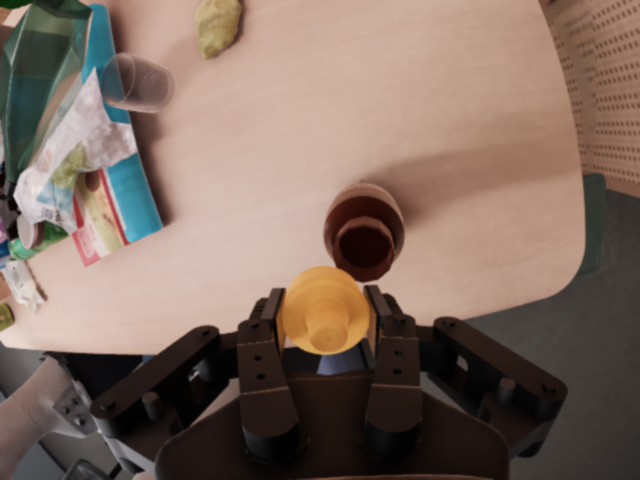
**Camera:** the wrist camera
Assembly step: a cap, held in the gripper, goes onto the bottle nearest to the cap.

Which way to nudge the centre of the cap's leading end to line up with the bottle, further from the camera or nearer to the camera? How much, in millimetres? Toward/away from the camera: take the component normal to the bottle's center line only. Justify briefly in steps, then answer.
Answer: Leading end at (323,299), bottle at (363,254)
Gap along the axis ≈ 25.2 mm
Pushed straight on, it lands at (330,279)
Its miss has a component of 33.1 px further from the camera
Scale that way ≈ 1.61 px/mm
Offset = 33.1 / 1.61 = 20.6 mm
So: Nearer, 20.6 mm

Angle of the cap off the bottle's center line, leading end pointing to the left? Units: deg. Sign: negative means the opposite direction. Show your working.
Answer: Leading end at (323,299)
30 mm back along its center line: (324,332)
If it were straight, that would be at (311,331)
The difference has a component of 13.0 px to the right
At about 2.33 px/mm, that's 13.0 / 2.33 = 5.6 mm
Its rear end leans asin(5.6 / 30) = 11° that way, so its leading end points to the left
So: 11

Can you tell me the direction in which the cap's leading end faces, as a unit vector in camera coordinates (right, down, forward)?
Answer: [-0.01, -0.30, 0.95]

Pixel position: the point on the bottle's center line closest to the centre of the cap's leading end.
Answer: (360,271)
